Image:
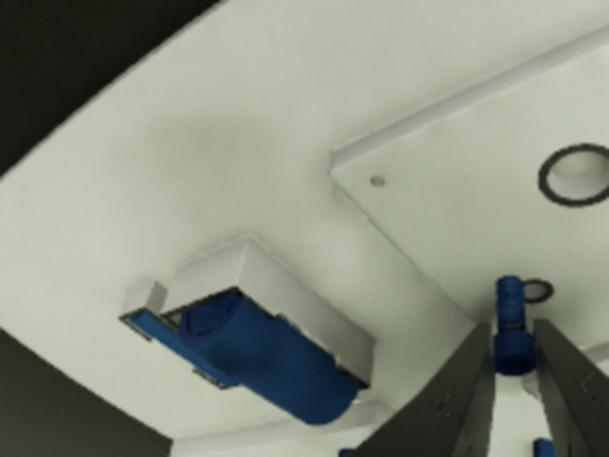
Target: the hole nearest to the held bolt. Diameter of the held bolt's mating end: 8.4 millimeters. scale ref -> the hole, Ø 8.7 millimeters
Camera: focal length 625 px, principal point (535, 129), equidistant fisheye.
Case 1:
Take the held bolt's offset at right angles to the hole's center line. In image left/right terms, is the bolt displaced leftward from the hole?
Yes
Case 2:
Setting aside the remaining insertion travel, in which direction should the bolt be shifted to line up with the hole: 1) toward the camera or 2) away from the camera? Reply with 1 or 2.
2
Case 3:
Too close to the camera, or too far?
Too close.
